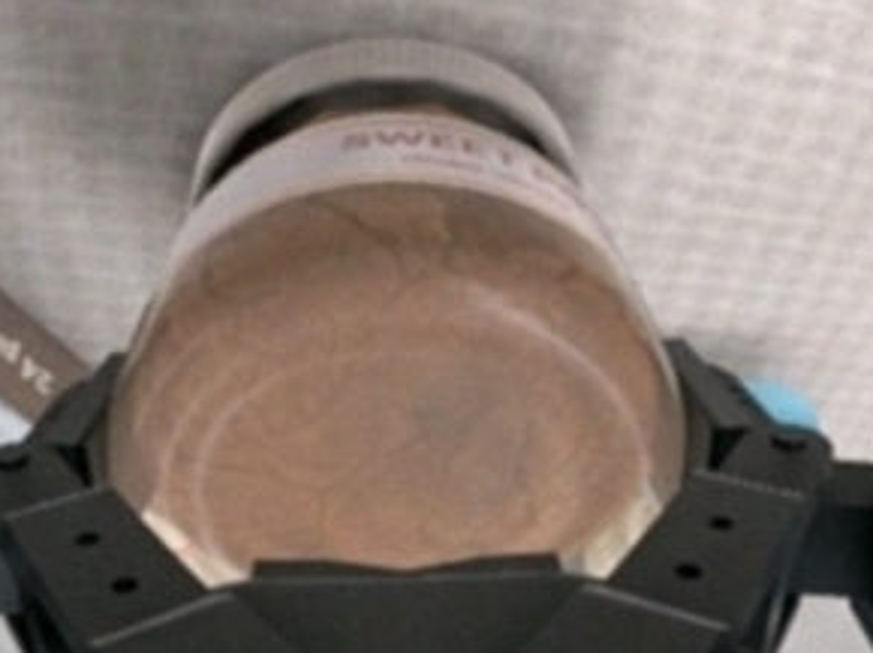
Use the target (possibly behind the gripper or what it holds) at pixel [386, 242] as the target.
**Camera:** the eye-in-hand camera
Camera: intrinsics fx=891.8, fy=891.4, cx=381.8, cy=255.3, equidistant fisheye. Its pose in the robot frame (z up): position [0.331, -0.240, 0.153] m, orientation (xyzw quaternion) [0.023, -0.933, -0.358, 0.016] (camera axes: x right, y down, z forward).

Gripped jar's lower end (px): (393, 289)
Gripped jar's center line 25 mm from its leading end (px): (394, 361)
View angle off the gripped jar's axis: 29°
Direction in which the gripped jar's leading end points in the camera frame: [0.00, -0.46, 0.89]
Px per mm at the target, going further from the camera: 3.7
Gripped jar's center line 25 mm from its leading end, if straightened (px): (396, 389)
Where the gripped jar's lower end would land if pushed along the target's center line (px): (392, 240)
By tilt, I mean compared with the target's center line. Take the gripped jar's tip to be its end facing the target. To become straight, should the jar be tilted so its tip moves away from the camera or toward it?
It should be tilted so its tip moves toward the camera.
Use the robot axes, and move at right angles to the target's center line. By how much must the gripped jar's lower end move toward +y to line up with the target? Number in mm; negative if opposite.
0.5
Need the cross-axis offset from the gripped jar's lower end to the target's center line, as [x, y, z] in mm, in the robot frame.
[1.1, 0.5, 0.0]
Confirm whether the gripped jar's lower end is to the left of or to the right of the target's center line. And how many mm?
1.1 mm right
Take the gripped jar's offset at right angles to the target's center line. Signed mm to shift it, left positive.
1.1 mm
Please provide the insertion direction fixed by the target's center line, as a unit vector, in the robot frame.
[0.00, 0.00, -1.00]
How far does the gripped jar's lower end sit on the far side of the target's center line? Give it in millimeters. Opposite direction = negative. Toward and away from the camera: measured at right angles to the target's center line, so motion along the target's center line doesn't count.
-0.4
